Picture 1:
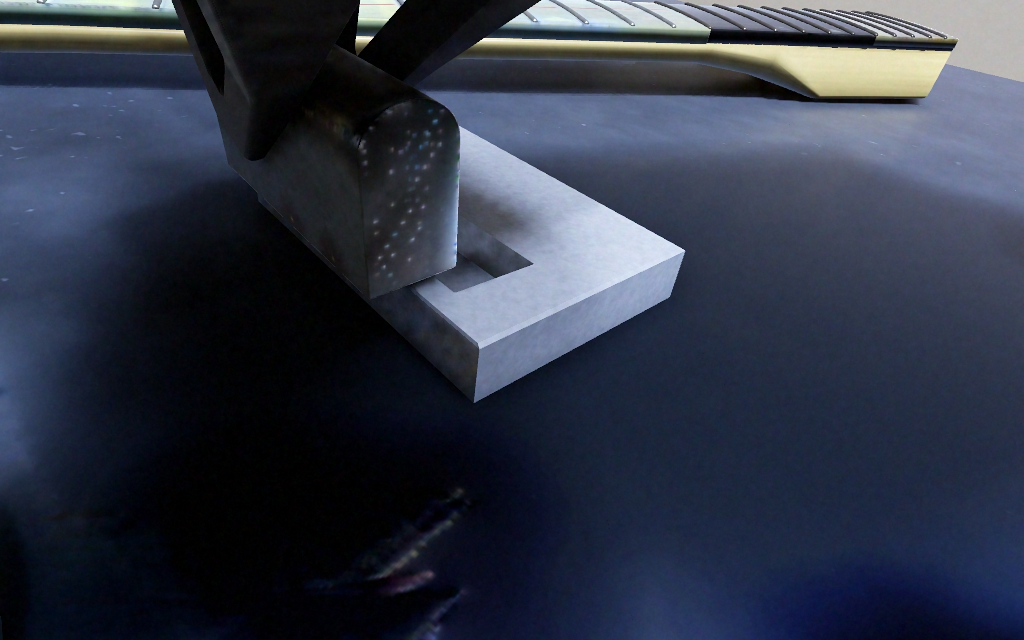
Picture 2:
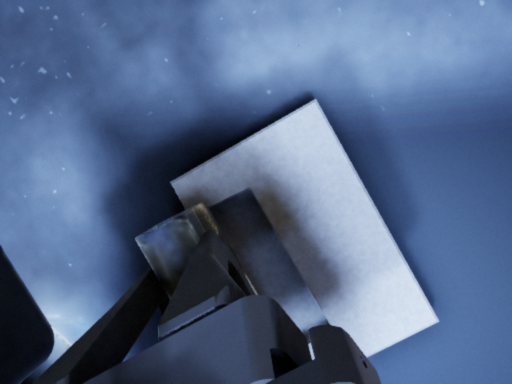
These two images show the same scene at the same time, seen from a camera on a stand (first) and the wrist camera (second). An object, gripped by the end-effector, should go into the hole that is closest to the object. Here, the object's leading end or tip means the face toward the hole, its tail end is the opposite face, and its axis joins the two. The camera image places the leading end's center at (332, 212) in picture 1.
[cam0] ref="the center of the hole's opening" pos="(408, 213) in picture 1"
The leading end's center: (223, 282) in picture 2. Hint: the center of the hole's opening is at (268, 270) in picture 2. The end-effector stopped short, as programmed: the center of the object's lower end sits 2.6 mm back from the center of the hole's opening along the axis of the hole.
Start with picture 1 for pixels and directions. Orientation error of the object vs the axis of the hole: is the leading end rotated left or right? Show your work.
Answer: Leading end at (332, 212)
20 mm back along its center line: (322, 125)
If it were straight, that would be at (325, 123)
The difference has a component of 3.4 px left
At about 5.21 px/mm, that's 3.4 / 5.21 = 0.7 mm
Its tail end leans asin(0.7 / 20) = 2° that way, so its leading end points right
So: Right

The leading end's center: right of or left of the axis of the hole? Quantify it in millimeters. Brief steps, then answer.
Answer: Leading end at (332, 212), hole at (408, 213)
Gap along the axis ≈ 2.6 mm
Pushed straight in, it lands at (333, 222)
Its miss has a component of 74.8 px left
Scale that way ≈ 4.46 px/mm
Offset = 74.8 / 4.46 = 16.8 mm
So: Left, 16.8 mm

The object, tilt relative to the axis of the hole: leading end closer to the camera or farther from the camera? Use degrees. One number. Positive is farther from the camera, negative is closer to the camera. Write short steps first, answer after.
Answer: If it were straight, the object would be seen about 62° from end-on
It's seen about 59° from end-on
Its tail end leans 62 - 59 = 3° closer to the camera, so its leading end points farther from the camera
So: 3

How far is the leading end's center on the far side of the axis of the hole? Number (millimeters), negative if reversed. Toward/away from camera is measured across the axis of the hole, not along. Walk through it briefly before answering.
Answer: Picture 1: leading end at (332, 212), hole at (408, 213)
Picture 2: leading end at (223, 282), hole at (268, 270)
Let g be the gap along the axis, d the offset away from picture 1's camera, and s the offset to the right in picture 1
s ≈ -16.8 mm
In picture 1 it looks -0.5 mm out along the axis: 0.88 g + 0.47 d + 0.03 s = -0.5
In picture 2 it looks 10.1 mm out along the axis: 0.23 g - 0.92 d - 0.31 s = 10.1
Solving: g = 2.5 mm, d = -4.7 mm
So: -4.7
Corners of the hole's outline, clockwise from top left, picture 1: (300, 169), (373, 154), (533, 264), (456, 294)
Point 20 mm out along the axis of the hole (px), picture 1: (408, 130)
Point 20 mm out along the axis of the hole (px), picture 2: (263, 283)
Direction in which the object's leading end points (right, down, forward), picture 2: [0.14, -0.13, 0.98]
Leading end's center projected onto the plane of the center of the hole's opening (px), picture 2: (224, 280)
